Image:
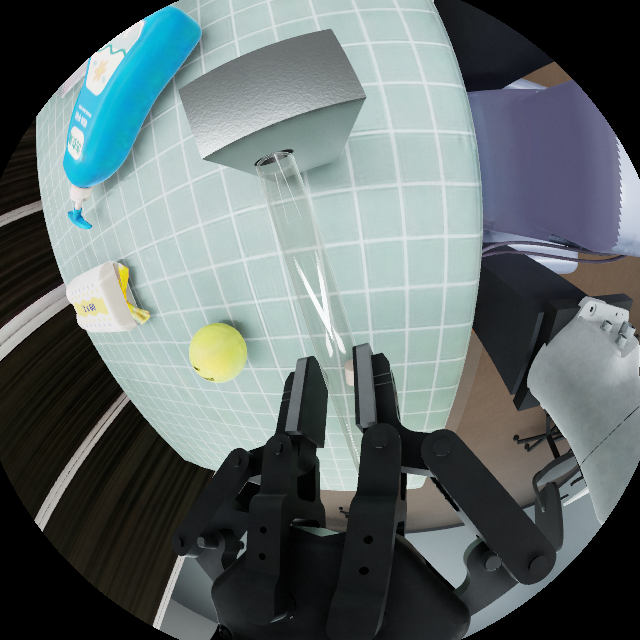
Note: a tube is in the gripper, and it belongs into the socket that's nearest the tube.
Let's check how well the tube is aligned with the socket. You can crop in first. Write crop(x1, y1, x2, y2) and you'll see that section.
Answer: crop(200, 90, 410, 300)
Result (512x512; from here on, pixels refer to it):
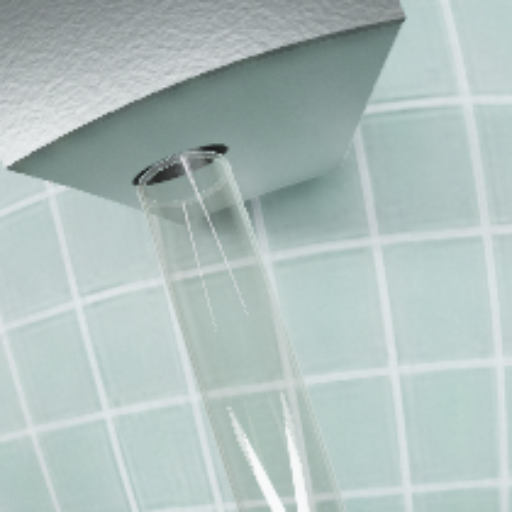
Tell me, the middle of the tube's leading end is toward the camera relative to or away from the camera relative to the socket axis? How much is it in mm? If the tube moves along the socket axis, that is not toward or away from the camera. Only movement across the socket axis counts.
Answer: Can't tell exactly from this view: probably between 8.0 mm toward and 2.0 mm away. A closer look or another angle would help.
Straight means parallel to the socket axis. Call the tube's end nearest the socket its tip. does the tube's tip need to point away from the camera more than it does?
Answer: no
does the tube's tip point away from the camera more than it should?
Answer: yes
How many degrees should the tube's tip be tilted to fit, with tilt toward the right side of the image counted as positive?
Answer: -2°
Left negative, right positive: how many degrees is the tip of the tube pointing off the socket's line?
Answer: 2°
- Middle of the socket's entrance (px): [180, 165]
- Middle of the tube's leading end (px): [183, 178]
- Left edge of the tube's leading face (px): [137, 194]
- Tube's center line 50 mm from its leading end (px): [257, 402]
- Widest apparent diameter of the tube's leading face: 98 px
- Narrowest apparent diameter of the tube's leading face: 48 px
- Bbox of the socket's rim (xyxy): [132, 144, 228, 186]
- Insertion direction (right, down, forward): [-0.33, -0.84, -0.44]
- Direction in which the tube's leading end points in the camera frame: [-0.31, -0.94, -0.12]
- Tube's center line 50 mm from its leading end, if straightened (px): [267, 397]
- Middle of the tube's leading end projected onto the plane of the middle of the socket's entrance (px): [178, 164]
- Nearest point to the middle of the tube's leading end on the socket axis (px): [185, 179]
